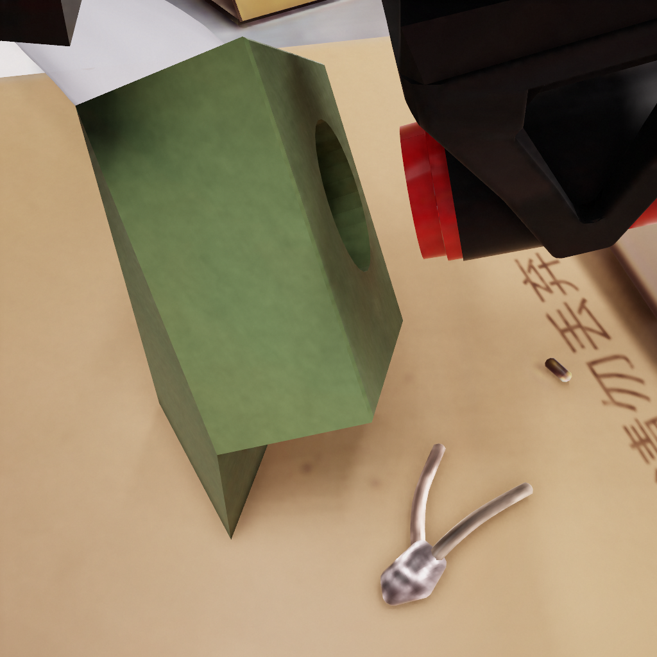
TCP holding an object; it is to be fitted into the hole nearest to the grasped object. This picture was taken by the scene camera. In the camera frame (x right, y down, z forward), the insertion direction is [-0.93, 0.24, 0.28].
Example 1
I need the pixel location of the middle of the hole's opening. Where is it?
(345, 196)

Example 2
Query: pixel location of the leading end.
(412, 193)

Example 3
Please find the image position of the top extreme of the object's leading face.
(400, 125)

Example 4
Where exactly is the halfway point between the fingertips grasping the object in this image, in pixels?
(551, 190)

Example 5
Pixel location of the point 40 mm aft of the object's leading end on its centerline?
(571, 160)

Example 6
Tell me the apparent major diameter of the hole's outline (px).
158 px

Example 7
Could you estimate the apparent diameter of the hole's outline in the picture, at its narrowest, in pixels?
32 px

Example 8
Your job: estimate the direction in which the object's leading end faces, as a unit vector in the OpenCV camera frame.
[-0.96, 0.16, 0.22]

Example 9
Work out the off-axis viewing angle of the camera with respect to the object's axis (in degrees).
87 degrees

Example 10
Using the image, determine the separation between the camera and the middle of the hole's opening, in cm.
17.1 cm

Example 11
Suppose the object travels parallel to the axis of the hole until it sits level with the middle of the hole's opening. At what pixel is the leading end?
(353, 212)

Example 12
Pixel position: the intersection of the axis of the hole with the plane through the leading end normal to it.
(405, 177)

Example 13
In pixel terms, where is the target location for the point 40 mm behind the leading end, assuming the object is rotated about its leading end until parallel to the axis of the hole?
(570, 144)

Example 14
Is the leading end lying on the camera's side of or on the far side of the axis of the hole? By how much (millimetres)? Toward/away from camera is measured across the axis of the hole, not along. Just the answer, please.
far side, 4.6 mm

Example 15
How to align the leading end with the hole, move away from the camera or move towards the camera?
towards

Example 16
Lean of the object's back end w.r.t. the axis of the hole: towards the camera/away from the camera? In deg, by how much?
away, 3 degrees

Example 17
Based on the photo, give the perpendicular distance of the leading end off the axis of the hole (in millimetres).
6.4 mm
